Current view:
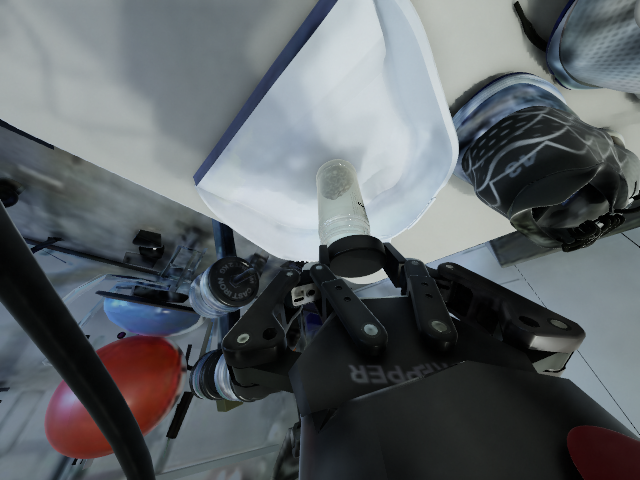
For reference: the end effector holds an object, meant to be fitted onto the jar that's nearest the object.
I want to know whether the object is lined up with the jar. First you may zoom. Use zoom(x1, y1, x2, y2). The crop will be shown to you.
zoom(300, 200, 410, 310)
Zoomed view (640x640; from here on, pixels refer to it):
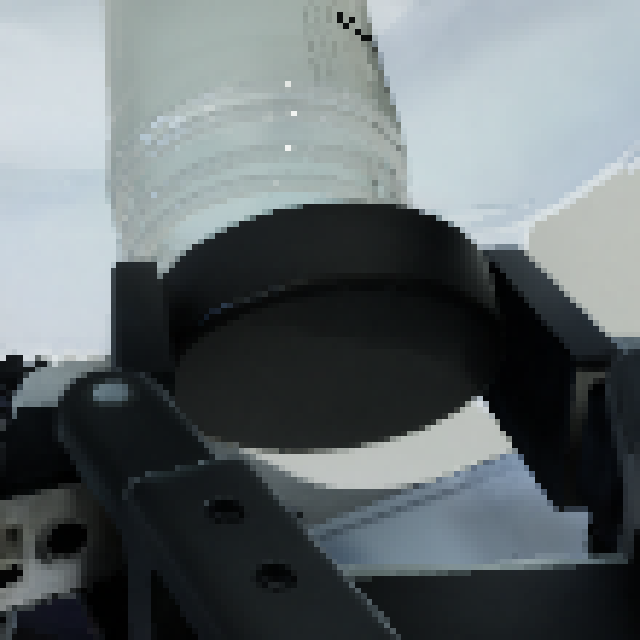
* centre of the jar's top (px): [269, 270]
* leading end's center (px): [316, 303]
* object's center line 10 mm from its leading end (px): [326, 361]
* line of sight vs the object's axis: 57.9 degrees
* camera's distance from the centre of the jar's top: 16.9 cm
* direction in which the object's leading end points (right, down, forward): [-0.03, -0.80, 0.60]
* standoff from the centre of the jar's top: 5.5 mm
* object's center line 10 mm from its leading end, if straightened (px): [326, 361]
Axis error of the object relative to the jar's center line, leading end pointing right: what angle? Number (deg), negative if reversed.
0.5
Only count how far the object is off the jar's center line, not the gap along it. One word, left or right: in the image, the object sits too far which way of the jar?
right
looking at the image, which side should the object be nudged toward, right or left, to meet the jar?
left
